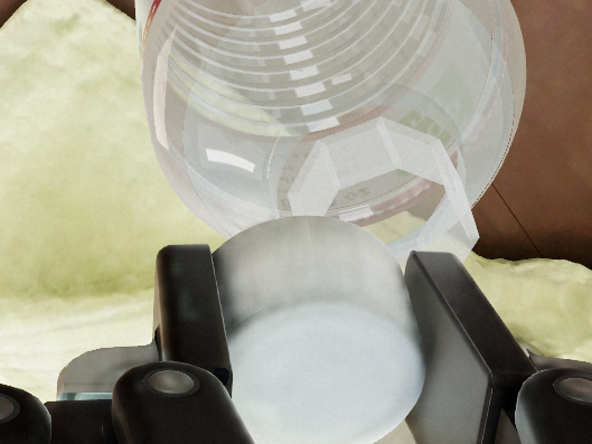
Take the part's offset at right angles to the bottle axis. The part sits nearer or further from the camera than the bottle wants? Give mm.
Further, 3 mm.

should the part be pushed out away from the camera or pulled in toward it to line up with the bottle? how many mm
pulled in toward the camera, 3 mm

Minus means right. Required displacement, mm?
-15 mm

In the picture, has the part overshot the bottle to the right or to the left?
It has overshot to the left.

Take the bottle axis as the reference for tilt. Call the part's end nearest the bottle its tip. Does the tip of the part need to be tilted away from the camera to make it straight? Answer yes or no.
yes

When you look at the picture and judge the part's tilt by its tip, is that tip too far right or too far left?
The tip is too far right.

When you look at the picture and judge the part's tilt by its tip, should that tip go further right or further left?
The tip should go further left.

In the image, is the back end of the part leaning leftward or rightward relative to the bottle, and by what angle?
Leftward, 2°
